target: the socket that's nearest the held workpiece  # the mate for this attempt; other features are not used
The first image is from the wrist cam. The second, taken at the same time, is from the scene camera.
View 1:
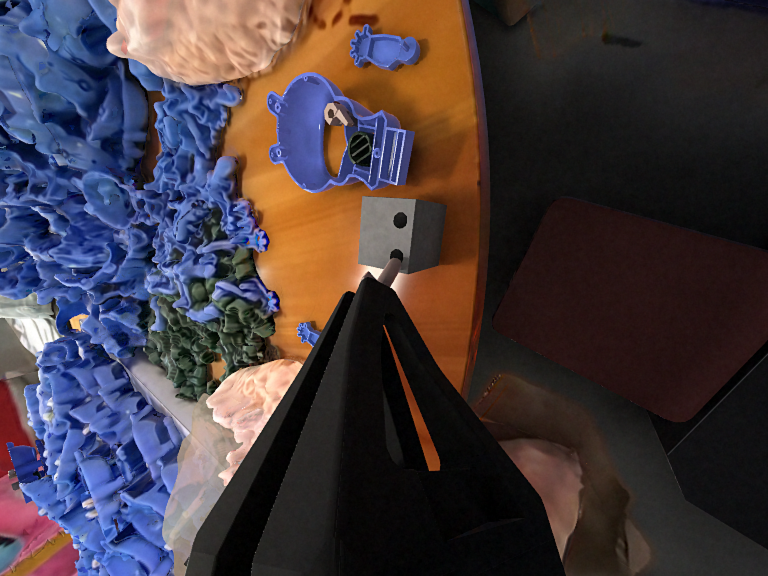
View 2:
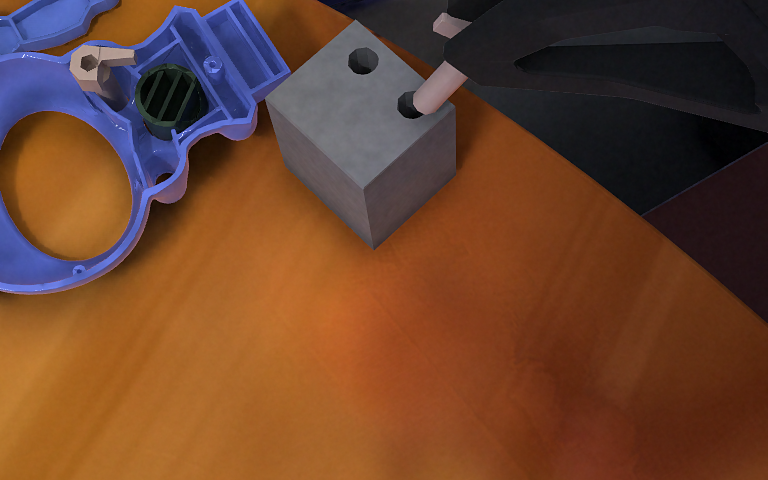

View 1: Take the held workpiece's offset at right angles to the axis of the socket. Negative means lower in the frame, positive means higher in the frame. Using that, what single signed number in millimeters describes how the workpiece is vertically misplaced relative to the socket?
-3.2 mm

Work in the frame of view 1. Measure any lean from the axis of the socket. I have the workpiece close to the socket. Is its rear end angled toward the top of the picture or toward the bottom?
Bottom

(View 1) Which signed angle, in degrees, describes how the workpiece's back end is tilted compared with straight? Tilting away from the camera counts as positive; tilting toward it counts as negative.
-9°
